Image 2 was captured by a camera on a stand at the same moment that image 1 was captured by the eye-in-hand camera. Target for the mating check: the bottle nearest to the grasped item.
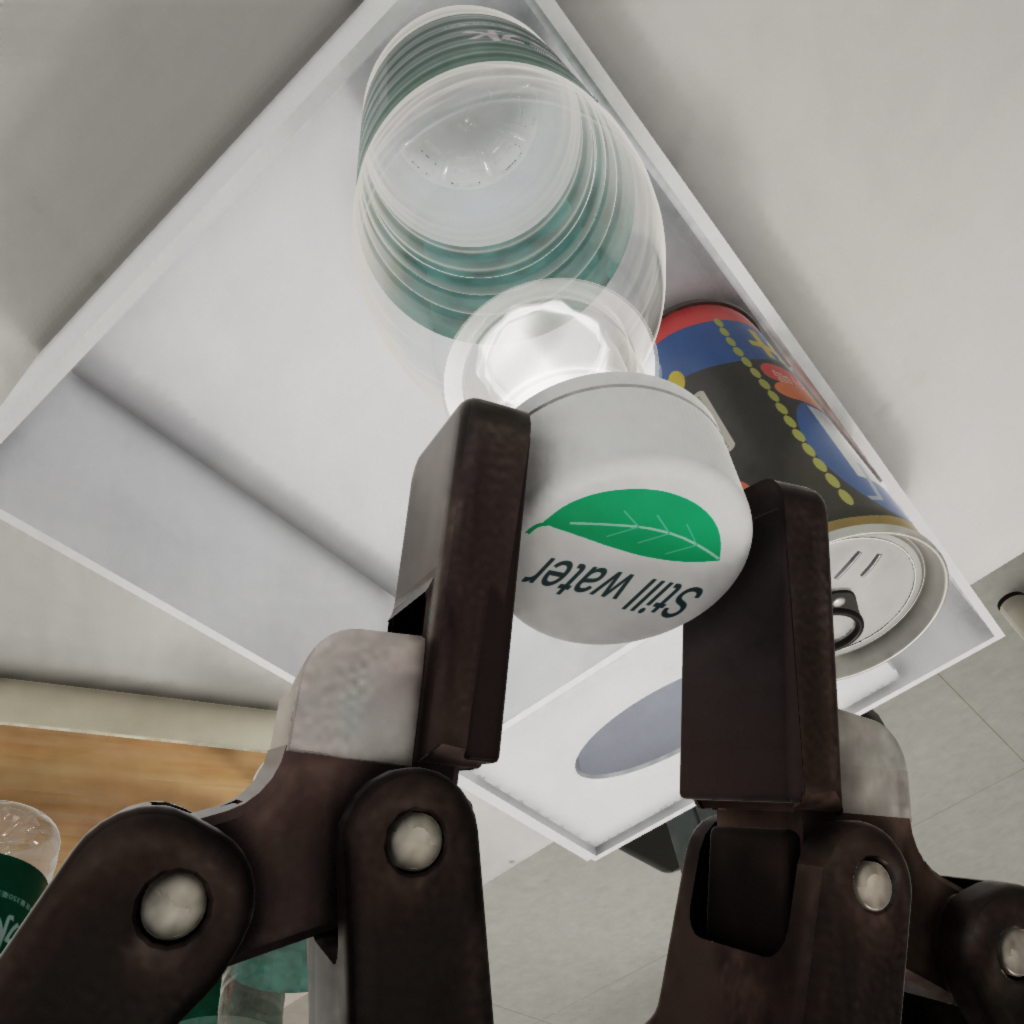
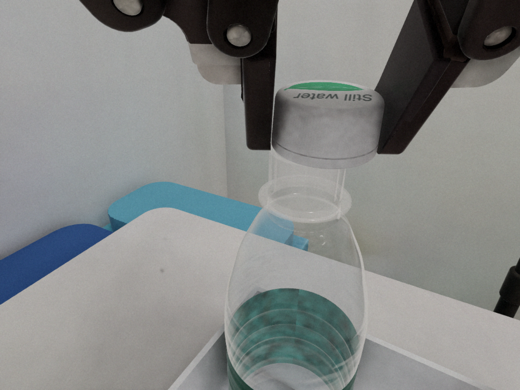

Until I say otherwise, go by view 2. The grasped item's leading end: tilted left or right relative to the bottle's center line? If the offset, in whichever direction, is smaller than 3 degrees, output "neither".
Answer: neither
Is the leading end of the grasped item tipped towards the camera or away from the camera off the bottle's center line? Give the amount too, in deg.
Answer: away, 4 degrees
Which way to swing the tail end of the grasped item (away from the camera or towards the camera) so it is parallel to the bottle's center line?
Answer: away
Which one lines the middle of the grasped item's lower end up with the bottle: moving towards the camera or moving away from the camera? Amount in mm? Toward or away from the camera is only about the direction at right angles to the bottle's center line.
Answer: away, 1 mm
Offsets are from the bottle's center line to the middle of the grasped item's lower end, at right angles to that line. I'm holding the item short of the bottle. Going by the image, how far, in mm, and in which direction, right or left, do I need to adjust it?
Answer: 4 mm, left
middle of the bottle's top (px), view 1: [571, 447]
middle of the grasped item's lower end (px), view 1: [599, 476]
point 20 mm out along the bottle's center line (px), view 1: [603, 545]
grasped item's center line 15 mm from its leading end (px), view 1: [622, 556]
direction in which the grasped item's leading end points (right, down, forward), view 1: [-0.10, -0.66, 0.74]
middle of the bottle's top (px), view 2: [308, 149]
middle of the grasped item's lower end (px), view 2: [322, 144]
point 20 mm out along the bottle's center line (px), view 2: [313, 86]
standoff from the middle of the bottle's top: 3 mm
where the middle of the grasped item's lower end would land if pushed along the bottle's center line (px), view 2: [322, 152]
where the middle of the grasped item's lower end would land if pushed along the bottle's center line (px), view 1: [595, 465]
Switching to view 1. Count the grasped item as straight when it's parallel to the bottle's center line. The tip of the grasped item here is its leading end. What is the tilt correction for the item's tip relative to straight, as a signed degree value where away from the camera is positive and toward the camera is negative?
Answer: +3°
